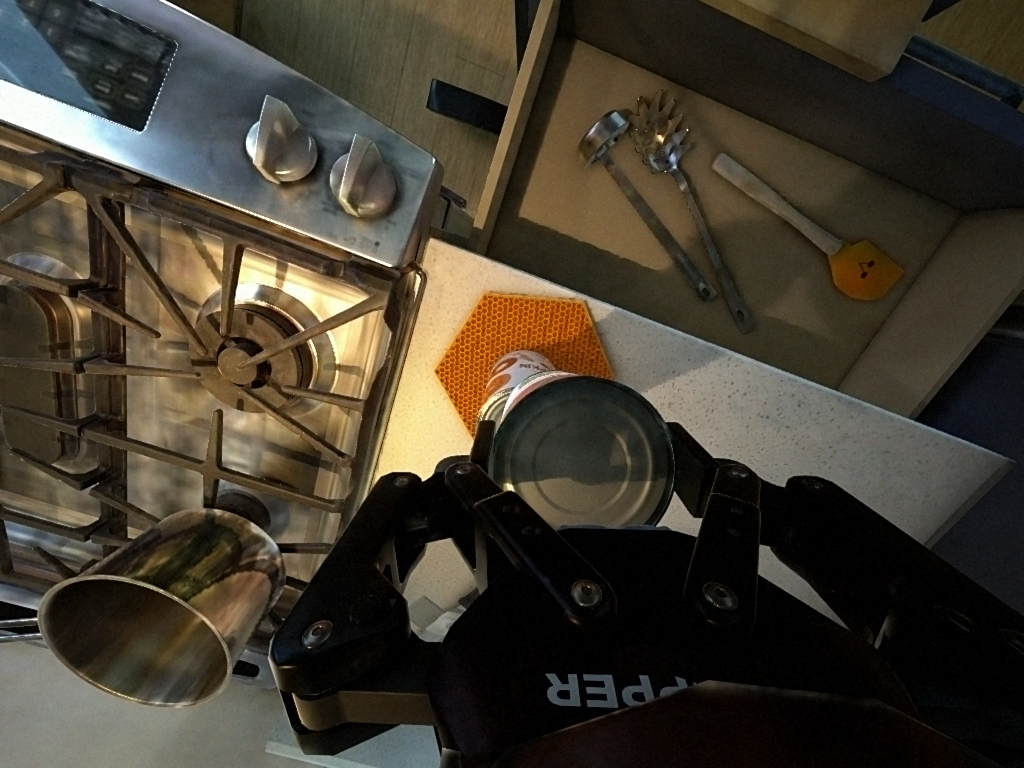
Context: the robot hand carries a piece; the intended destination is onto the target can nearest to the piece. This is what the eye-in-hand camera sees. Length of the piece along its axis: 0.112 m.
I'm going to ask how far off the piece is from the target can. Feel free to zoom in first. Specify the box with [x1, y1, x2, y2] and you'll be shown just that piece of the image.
[390, 250, 780, 640]
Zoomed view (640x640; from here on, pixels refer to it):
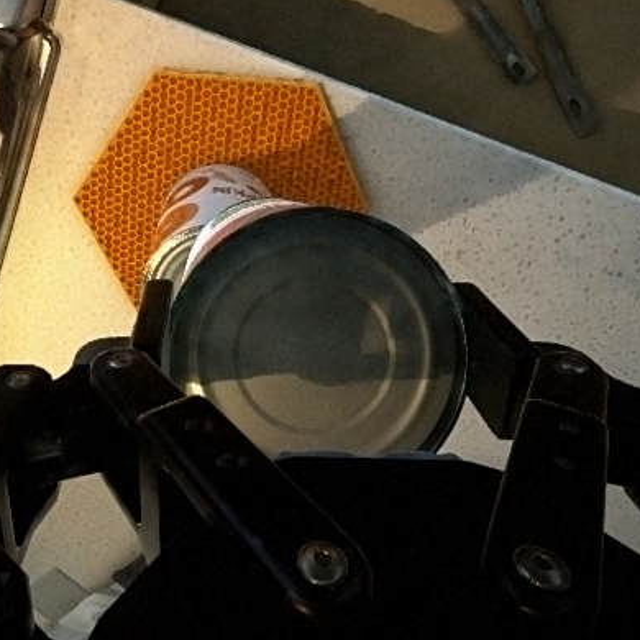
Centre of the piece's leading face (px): (269, 283)
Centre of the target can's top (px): (218, 299)
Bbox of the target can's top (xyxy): [139, 225, 298, 368]
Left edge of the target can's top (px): (139, 305)
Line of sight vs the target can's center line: 27 degrees
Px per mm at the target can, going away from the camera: 1.9
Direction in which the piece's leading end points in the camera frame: [0.01, -0.06, 1.00]
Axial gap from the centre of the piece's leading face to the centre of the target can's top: 0.0129 m
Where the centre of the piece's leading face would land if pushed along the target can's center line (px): (267, 271)
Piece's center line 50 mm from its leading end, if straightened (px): (280, 345)
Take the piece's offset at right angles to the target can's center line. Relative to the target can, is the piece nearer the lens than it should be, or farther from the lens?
Nearer
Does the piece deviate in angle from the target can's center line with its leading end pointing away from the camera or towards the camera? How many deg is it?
Away, 16 degrees
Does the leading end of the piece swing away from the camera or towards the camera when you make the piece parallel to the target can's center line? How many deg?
Towards, 16 degrees
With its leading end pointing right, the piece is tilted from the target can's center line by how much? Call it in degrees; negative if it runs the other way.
-2
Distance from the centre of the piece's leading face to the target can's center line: 0.0264 m
